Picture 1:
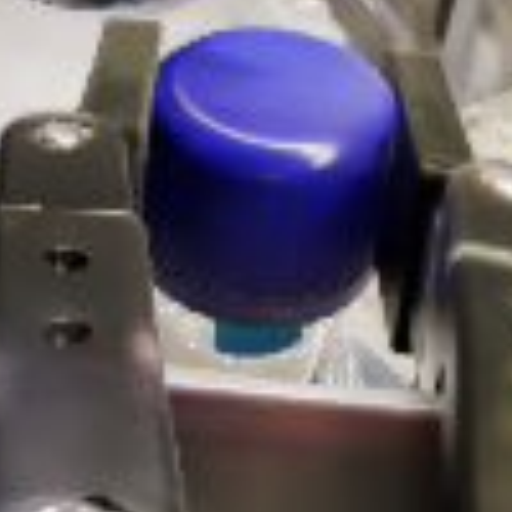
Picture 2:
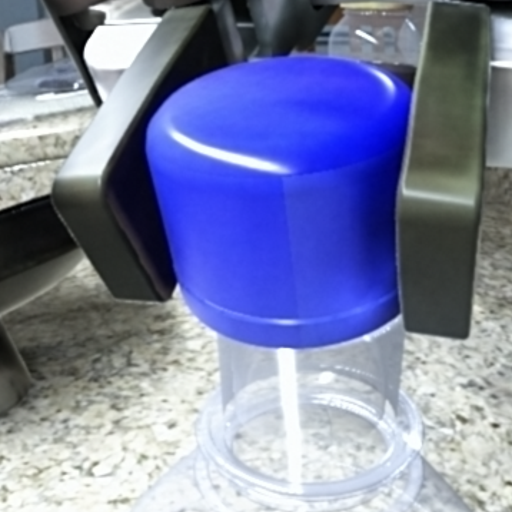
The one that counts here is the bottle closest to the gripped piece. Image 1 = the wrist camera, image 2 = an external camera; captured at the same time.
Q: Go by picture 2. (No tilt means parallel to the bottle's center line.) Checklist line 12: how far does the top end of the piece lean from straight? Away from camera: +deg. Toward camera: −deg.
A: -15.2°
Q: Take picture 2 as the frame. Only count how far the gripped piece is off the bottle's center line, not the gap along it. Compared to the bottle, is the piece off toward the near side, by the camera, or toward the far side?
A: Toward the near side, 1 mm.
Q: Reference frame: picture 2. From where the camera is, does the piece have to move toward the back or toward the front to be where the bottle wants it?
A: back
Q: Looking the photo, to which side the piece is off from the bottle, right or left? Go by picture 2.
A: Left
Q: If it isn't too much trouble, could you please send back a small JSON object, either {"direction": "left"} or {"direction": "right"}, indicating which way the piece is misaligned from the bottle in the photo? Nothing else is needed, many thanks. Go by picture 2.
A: {"direction": "left"}
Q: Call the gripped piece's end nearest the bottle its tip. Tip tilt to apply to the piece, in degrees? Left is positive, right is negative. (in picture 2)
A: +4.5°
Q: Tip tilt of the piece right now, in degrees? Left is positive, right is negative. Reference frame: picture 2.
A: -4.5°
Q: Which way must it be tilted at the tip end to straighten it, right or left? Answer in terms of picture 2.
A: left
